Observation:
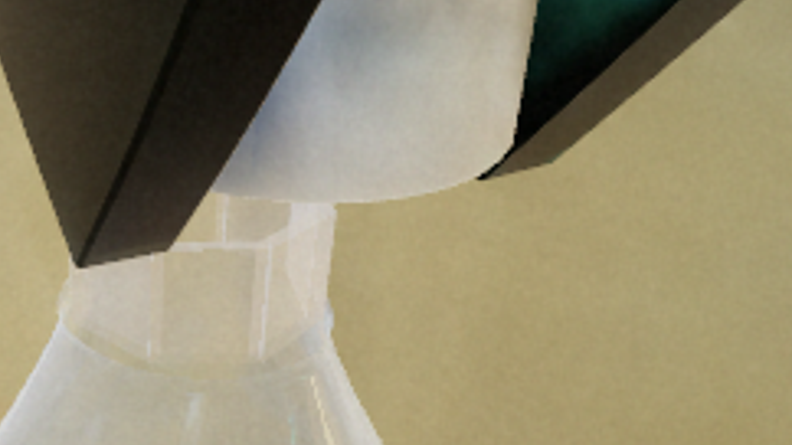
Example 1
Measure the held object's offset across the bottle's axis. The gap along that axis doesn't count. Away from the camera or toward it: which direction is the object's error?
Toward the camera.

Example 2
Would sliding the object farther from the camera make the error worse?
No

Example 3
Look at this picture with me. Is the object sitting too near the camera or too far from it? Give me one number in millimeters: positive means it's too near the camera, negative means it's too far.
+7.2 mm

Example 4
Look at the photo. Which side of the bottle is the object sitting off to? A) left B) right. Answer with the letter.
B
